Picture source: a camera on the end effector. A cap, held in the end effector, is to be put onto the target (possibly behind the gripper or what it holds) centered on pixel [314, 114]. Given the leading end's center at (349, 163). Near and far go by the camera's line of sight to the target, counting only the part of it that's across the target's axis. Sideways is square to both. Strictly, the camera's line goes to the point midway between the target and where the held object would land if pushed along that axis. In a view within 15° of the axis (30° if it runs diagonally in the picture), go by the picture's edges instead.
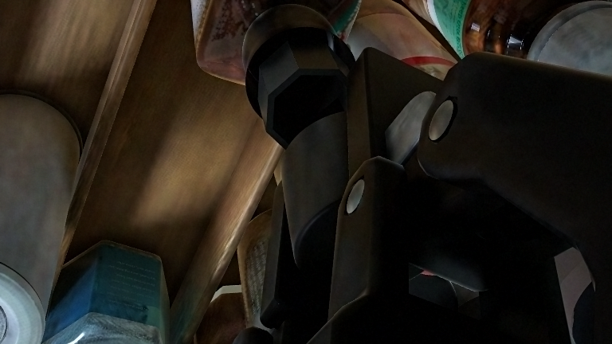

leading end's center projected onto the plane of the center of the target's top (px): (329, 116)
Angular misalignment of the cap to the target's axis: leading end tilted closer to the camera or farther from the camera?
closer
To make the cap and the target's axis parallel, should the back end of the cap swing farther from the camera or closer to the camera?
closer
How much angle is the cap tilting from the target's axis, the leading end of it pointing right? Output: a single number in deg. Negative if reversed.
4
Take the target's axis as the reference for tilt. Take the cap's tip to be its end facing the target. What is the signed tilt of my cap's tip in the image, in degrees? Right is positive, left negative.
4°
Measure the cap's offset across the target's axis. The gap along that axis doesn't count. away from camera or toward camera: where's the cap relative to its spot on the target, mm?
away from camera, 2 mm
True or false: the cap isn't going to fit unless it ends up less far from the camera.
True
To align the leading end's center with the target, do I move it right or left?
left
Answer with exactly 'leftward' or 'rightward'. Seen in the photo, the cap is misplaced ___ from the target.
rightward
